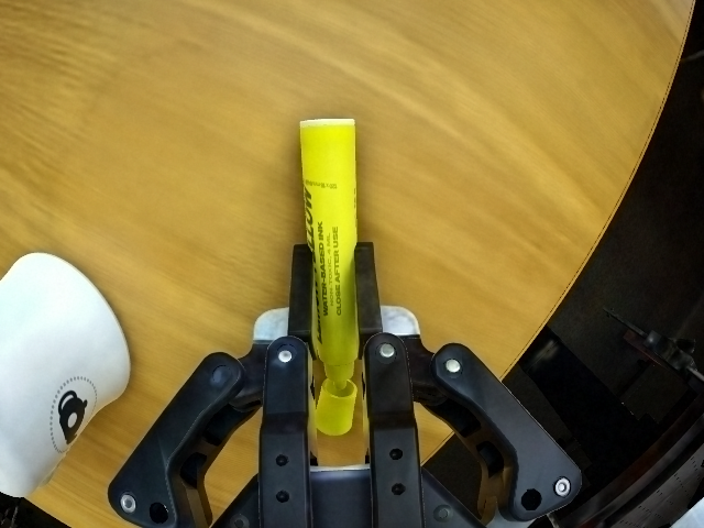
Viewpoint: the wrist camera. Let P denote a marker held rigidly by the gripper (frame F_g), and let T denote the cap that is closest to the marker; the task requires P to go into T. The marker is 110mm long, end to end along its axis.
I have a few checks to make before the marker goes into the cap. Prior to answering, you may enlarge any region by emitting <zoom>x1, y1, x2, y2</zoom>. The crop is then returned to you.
<zoom>290, 310, 410, 430</zoom>
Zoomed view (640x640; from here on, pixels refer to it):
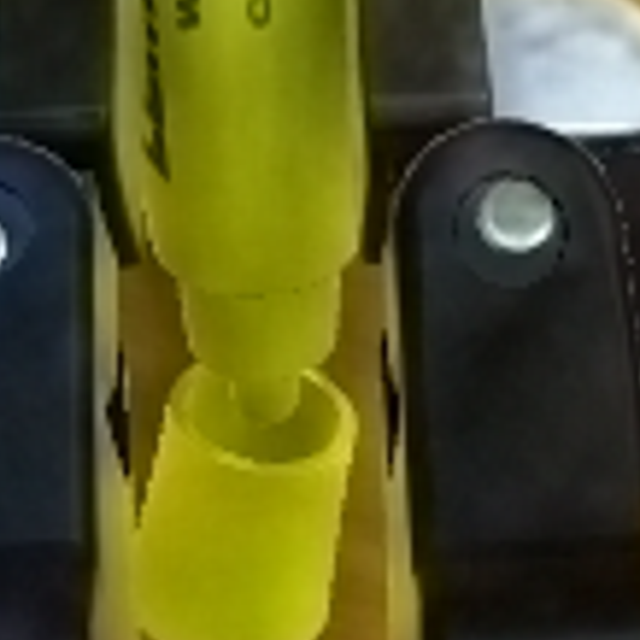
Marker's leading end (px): (267, 421)
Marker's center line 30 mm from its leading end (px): (249, 118)
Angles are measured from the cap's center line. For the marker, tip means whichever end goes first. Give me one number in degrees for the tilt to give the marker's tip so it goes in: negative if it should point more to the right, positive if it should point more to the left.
+11°
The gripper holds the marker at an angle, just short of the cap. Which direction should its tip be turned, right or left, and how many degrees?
Left, 11 degrees
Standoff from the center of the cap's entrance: 0.4 mm
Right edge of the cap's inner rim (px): (340, 426)
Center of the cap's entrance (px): (263, 411)
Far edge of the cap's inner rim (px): (272, 365)
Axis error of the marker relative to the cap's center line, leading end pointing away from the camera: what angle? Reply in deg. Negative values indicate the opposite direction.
2
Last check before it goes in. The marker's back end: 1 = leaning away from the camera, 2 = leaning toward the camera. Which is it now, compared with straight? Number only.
2
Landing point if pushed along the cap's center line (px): (267, 425)
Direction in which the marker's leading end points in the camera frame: [0.03, 0.94, 0.35]
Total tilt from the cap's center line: 12°
